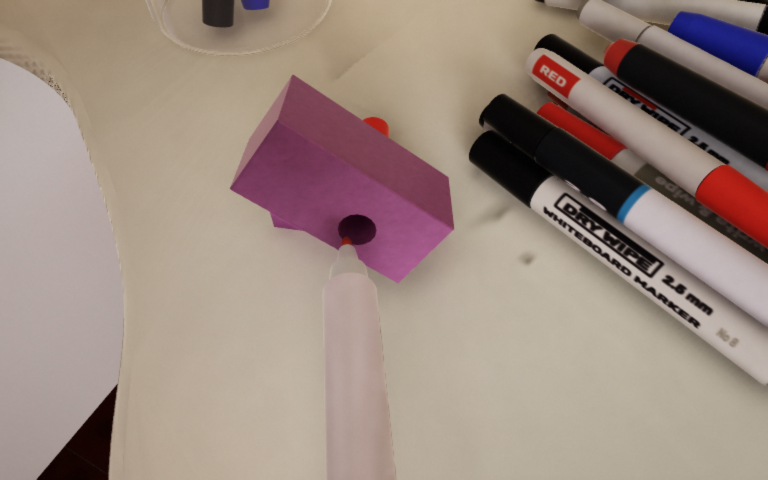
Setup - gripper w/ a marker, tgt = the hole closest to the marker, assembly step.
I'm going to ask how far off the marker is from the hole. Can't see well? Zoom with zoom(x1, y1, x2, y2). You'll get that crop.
zoom(240, 200, 390, 350)
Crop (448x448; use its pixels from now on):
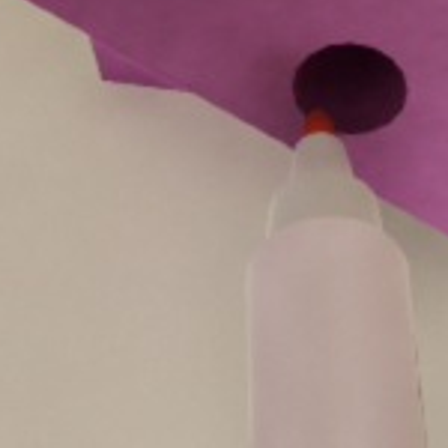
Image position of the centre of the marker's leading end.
(317, 113)
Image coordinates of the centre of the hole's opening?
(349, 89)
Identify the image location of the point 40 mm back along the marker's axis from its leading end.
(335, 409)
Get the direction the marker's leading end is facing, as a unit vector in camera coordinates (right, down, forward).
[-0.09, -0.64, 0.76]
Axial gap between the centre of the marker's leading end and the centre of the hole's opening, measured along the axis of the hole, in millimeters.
4 mm
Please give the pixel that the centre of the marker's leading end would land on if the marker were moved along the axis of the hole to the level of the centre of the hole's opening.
(319, 91)
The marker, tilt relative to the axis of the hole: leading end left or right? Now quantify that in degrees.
left, 6.3 degrees
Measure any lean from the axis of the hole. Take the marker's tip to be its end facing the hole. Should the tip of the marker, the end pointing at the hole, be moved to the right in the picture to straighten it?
Yes
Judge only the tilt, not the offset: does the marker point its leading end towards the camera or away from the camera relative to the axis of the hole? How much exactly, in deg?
towards, 0.7 degrees
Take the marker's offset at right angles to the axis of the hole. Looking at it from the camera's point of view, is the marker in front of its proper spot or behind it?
behind
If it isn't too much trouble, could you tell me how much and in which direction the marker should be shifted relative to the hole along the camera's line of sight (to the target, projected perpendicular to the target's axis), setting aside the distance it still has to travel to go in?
1 mm toward the camera
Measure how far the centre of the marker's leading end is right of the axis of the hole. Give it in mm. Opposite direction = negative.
-3
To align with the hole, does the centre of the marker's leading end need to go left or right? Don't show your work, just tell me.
right
